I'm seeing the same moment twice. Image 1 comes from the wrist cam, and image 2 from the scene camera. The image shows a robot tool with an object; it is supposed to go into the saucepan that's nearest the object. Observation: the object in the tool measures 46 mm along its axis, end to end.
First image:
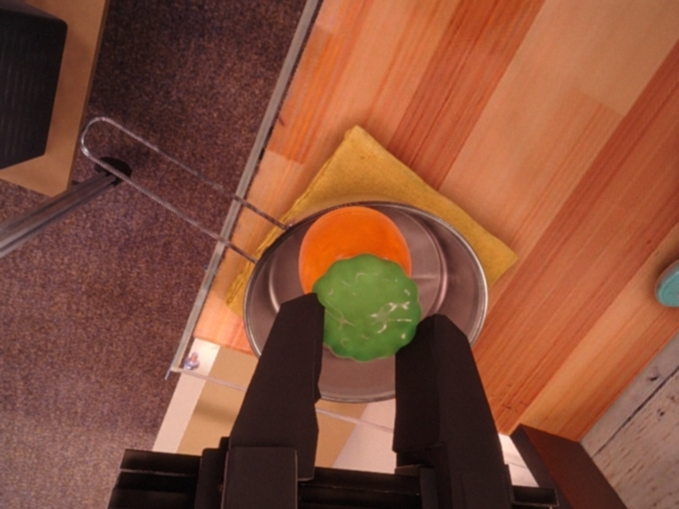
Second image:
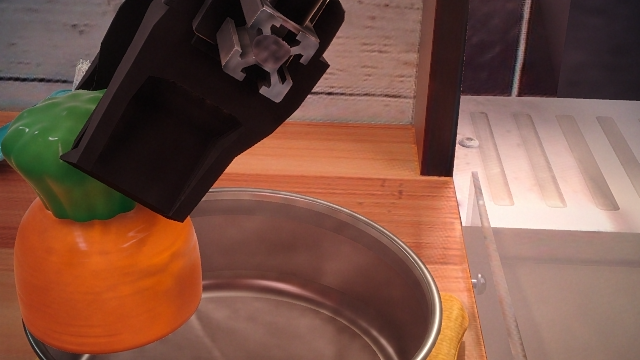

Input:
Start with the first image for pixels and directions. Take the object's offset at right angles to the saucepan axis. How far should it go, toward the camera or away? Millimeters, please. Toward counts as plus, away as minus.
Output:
-31 mm

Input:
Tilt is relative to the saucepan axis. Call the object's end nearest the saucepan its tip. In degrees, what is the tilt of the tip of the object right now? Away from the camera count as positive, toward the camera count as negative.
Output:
+3°

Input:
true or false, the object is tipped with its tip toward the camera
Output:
false
